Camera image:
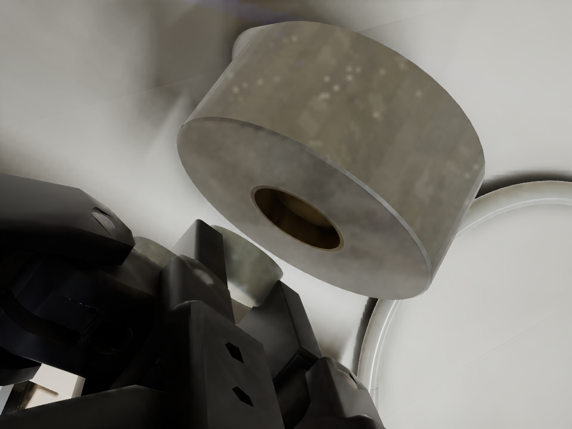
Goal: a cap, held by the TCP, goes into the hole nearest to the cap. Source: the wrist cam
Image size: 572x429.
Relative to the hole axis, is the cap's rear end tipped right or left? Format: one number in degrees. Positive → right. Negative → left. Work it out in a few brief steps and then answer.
Leading end at (245, 251)
10 mm back along its center line: (223, 285)
If it were straight, that would be at (223, 285)
The difference has a component of 0.5 px left
At about 4.18 px/mm, that's 0.5 / 4.18 = 0.1 mm
Its rear end leans asin(0.1 / 10) = 1° that way, so its leading end points right
Answer: -1
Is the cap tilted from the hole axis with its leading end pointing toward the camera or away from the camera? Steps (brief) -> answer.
Leading end at (245, 251)
10 mm back along its center line: (223, 285)
If it were straight, that would be at (223, 285)
The difference has a component of 0.5 px away from the camera
At about 0.9 px/mm, that's 0.5 / 0.9 = 0.6 mm
Its rear end leans asin(0.6 / 10) = 3° that way, so its leading end points toward the camera
Answer: Toward
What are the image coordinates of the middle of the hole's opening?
(296, 219)
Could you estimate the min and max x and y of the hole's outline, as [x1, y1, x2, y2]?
[254, 188, 339, 248]
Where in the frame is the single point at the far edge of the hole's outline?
(286, 233)
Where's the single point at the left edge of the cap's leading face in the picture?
(208, 226)
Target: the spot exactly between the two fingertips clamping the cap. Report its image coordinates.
(221, 289)
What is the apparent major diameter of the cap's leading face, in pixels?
89 px
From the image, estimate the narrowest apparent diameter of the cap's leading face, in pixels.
20 px
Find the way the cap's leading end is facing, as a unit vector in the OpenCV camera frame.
[0.53, -0.80, 0.30]
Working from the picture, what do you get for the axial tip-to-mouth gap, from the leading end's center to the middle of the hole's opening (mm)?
13.4 mm
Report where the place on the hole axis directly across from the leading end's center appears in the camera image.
(268, 263)
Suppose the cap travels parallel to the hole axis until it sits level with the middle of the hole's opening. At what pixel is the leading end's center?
(273, 208)
